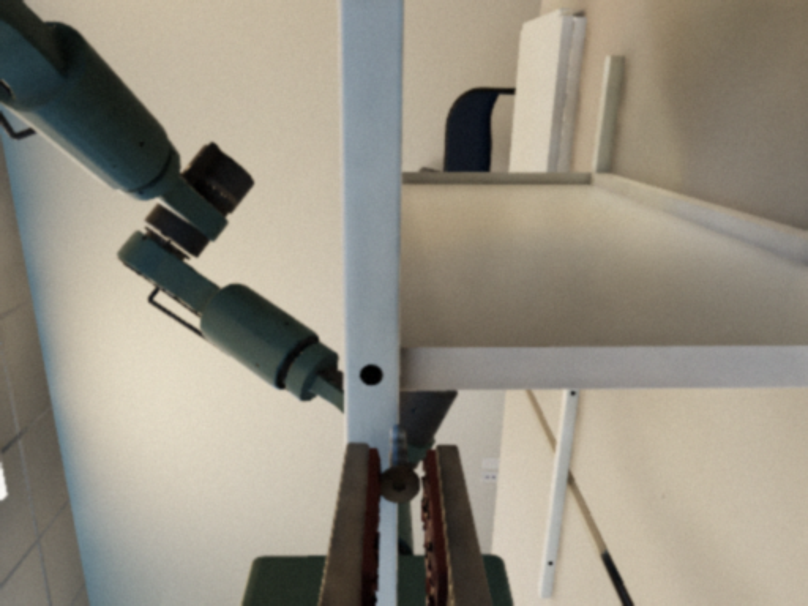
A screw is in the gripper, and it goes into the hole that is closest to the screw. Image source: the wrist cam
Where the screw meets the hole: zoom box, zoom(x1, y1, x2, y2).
zoom(310, 290, 510, 490)
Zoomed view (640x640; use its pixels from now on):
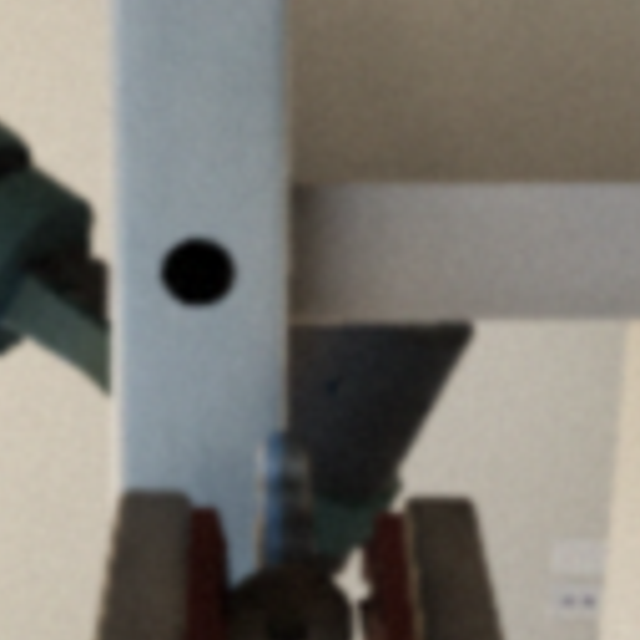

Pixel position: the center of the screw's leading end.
(284, 451)

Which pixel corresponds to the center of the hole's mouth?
(198, 272)

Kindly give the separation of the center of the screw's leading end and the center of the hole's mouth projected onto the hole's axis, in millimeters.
1.9

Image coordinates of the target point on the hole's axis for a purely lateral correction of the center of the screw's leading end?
(197, 281)

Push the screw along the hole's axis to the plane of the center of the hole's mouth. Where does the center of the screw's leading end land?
(283, 440)

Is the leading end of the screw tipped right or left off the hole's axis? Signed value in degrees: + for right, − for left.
0.7

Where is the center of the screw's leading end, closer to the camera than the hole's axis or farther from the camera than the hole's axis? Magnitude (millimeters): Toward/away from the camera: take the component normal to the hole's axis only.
16.0 mm farther

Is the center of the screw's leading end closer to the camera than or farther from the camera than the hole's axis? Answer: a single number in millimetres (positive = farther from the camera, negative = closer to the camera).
16.0

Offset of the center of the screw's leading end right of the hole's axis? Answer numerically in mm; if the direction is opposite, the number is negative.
7.4

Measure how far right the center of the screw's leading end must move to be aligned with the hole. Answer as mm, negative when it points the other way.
-7.4
